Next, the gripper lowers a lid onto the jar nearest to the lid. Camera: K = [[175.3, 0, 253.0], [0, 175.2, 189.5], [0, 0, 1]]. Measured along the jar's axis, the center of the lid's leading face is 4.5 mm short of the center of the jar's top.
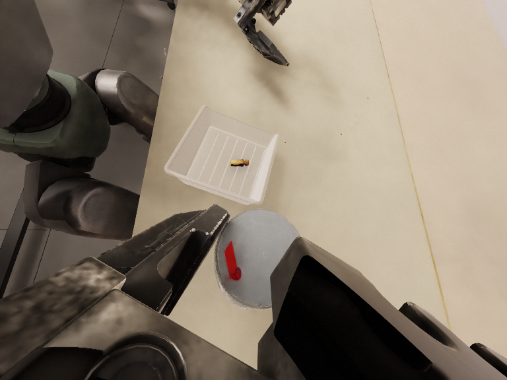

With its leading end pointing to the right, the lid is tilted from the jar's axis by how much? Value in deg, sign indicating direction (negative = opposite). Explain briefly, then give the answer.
Leading end at (259, 254)
10 mm back along its center line: (264, 253)
If it were straight, that would be at (263, 256)
The difference has a component of 1.1 px to the right
At about 1.87 px/mm, that's 1.1 / 1.87 = 0.6 mm
Its rear end leans asin(0.6 / 10) = 3° that way, so its leading end points to the left
So: -3
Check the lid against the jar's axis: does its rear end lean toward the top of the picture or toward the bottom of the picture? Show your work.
Leading end at (259, 254)
10 mm back along its center line: (264, 253)
If it were straight, that would be at (263, 256)
The difference has a component of 2.7 px toward the top of the picture
At about 2.04 px/mm, that's 2.7 / 2.04 = 1.3 mm
Its rear end leans asin(1.3 / 10) = 7° that way, so its leading end points toward the bottom of the picture
So: up
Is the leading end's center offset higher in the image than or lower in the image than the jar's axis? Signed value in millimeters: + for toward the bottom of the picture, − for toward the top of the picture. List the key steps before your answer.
Leading end at (259, 254), jar at (257, 268)
Gap along the axis ≈ 4.5 mm
Pushed straight on, it lands at (257, 253)
Its miss has a component of 14.3 px toward the top of the picture
Scale that way ≈ 1.81 px/mm
Offset = 14.3 / 1.81 = 7.9 mm
So: -7.9
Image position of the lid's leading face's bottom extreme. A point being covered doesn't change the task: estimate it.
(261, 306)
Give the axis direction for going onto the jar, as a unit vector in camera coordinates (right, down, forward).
[-0.18, 0.26, 0.95]
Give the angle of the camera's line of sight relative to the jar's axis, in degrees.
14 degrees
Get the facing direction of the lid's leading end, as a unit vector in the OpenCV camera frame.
[-0.24, 0.38, 0.89]
